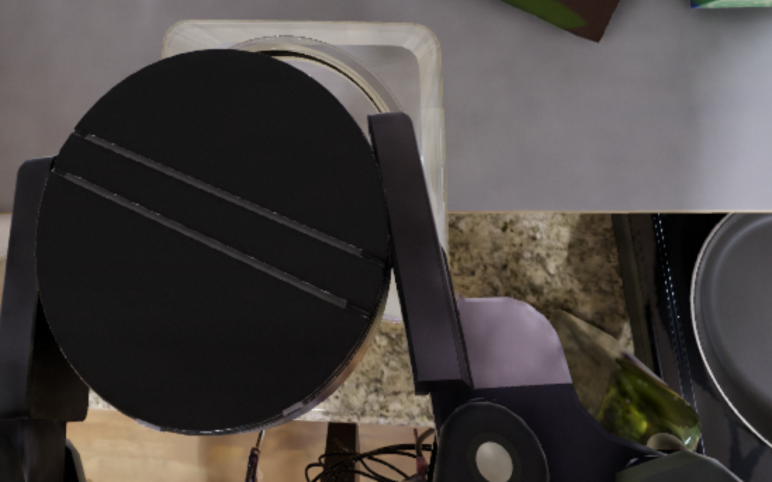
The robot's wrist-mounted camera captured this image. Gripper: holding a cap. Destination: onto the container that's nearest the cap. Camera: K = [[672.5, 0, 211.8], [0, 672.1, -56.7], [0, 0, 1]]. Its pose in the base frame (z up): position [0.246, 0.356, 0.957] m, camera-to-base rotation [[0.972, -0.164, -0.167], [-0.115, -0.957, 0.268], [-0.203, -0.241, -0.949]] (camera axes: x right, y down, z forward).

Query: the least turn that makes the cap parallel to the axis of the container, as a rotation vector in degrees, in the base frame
[20, 0, 0]
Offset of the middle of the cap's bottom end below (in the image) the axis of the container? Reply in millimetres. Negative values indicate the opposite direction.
10.0
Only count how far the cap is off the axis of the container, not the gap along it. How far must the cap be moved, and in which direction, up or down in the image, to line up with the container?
10.0 mm up
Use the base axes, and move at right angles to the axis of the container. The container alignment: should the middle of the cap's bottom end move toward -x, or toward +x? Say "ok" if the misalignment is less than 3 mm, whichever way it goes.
+x
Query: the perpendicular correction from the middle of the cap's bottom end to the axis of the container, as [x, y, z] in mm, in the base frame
[8.1, 9.1, 0.0]
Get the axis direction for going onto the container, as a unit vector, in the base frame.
[0.00, 0.00, -1.00]
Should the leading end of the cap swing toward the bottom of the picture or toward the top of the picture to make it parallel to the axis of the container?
Up
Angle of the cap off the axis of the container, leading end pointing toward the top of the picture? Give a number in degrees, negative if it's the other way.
-20.2
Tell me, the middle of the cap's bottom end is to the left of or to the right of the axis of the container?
Left
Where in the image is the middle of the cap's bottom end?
[228, 238]
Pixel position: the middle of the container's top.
[275, 173]
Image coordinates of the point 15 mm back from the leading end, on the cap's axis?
[209, 218]
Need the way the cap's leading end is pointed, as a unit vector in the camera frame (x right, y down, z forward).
[0.22, 0.56, 0.80]
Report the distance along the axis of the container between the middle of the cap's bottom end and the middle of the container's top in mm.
Hard to tell from nearly end-on: about 6 to 21 mm. A side view would settle it.
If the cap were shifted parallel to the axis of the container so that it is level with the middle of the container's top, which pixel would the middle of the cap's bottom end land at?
[240, 227]
